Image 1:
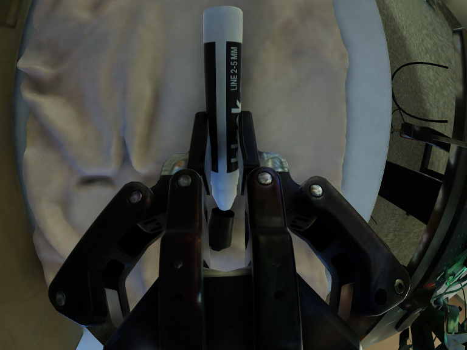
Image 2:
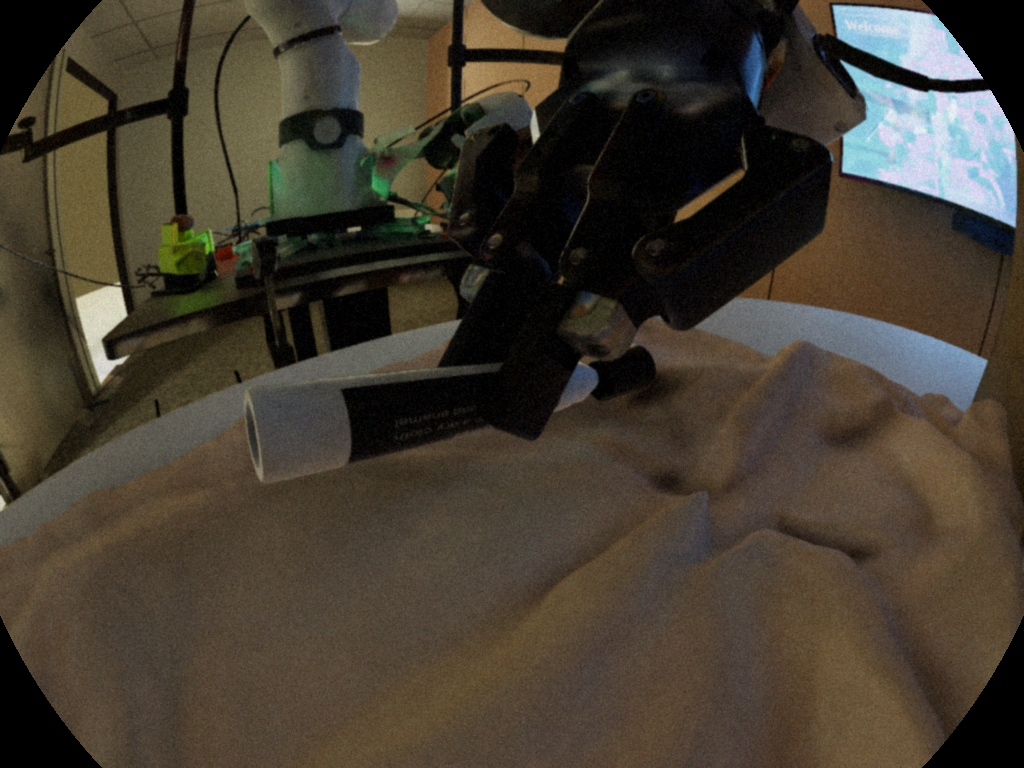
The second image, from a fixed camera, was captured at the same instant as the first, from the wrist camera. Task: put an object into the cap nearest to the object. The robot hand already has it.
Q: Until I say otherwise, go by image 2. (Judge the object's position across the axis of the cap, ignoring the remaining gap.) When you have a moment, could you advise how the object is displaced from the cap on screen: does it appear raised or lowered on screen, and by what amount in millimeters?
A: Raised, 2.2 mm

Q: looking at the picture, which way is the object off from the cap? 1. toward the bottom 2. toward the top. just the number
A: 2

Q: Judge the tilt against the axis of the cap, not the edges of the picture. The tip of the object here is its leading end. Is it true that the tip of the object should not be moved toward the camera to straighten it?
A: No

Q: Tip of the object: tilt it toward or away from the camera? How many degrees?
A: Toward, 18°

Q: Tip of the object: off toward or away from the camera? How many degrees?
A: Away, 18°

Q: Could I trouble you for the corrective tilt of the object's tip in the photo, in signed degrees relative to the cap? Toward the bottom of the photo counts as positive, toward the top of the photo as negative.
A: -5°

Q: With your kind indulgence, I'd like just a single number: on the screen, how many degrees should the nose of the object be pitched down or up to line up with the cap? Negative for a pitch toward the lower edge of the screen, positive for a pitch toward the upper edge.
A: +5°

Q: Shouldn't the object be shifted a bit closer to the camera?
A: No
